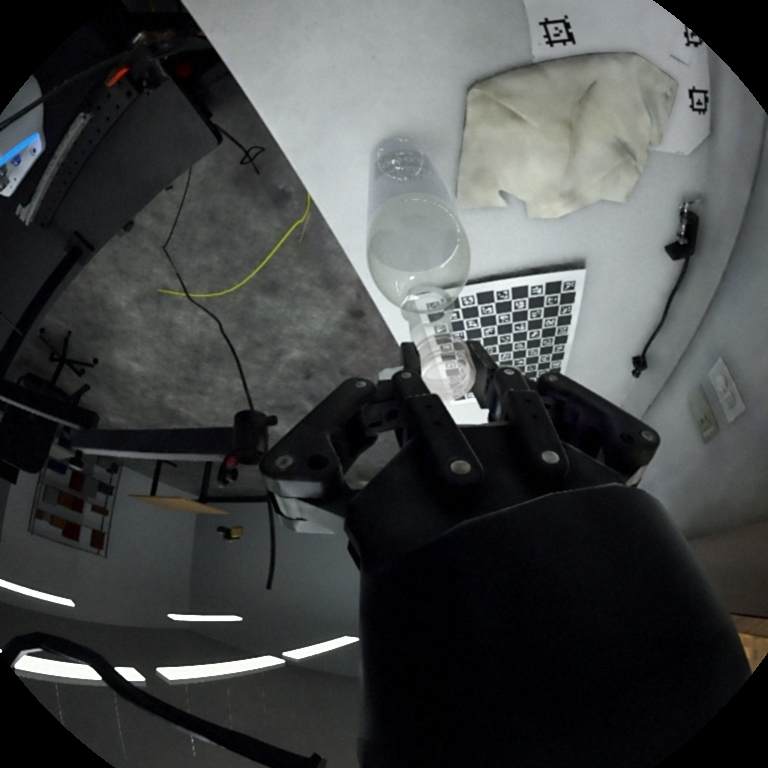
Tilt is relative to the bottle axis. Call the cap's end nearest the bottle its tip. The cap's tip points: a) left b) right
a
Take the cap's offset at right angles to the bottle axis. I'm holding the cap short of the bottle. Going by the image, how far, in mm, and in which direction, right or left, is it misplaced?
3 mm, right
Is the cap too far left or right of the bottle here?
right
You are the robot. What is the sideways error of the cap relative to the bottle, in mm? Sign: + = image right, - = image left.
+3 mm
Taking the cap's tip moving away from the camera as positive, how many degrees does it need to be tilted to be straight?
-15°
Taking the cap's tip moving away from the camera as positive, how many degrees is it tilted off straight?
15°
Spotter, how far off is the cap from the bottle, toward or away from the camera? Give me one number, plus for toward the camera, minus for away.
-6 mm
